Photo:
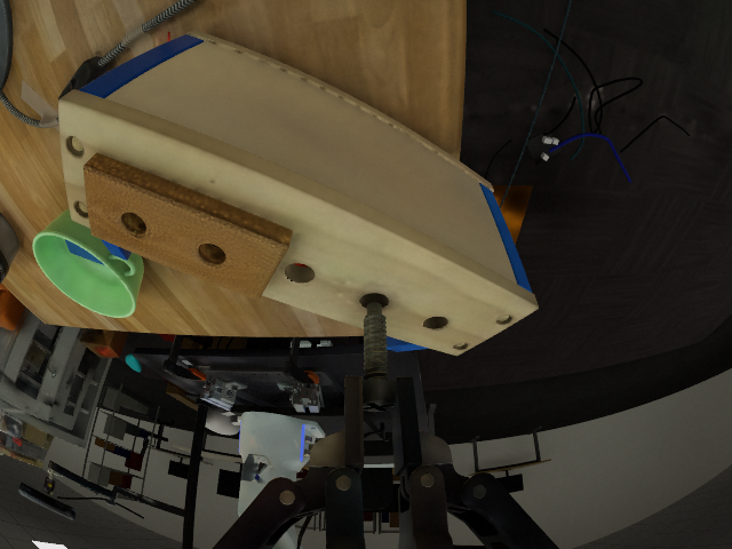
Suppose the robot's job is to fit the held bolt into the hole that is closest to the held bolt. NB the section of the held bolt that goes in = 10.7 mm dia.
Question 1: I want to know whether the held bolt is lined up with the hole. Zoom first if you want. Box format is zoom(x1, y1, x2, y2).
zoom(300, 260, 420, 380)
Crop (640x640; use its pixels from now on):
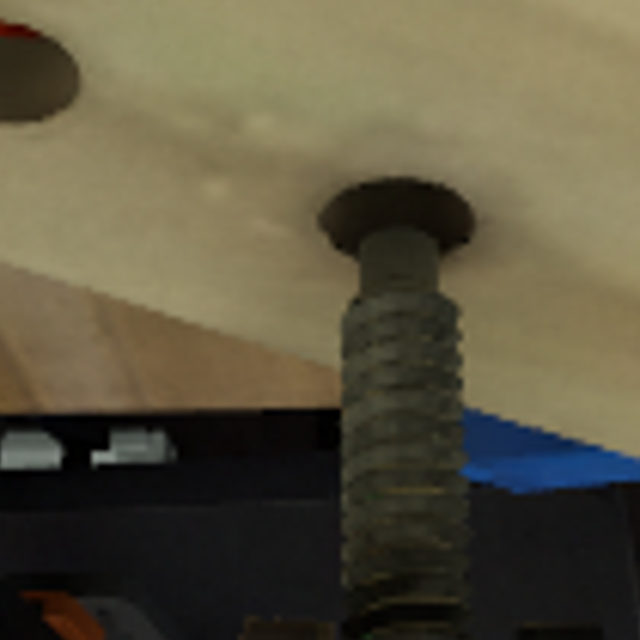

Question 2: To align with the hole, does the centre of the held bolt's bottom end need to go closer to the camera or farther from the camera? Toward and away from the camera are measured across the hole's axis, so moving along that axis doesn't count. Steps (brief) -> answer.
Leading end at [398, 245], hole at [398, 224]
Gap along the axis ≈ 1.1 mm
Pushed straight in, it lands at [398, 235]
Its miss has a component of 11.5 px farther from the camera
Scale that way ≈ 6.01 px/mm
Offset = 11.5 / 6.01 = 1.9 mm
So: Closer

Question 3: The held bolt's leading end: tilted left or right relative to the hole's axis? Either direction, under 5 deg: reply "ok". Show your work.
Leading end at [398, 245]
30 mm back along its center line: [406, 544]
If it were straight, that would be at [397, 540]
The difference has a component of 8.2 px right
At about 11.86 px/mm, that's 8.2 / 11.86 = 0.7 mm
Its rear end leans asin(0.7 / 30) = 1° that way, so its leading end points left
So: ok

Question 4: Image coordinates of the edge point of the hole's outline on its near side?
[397, 179]

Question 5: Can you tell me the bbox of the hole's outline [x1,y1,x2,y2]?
[323, 180, 472, 264]

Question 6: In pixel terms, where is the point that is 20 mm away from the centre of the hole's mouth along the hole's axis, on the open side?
[398, 414]

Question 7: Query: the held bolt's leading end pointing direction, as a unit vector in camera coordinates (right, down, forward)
[-0.01, -0.79, 0.61]

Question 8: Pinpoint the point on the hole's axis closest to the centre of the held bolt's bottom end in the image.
[398, 233]

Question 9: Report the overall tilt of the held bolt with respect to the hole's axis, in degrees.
2 deg
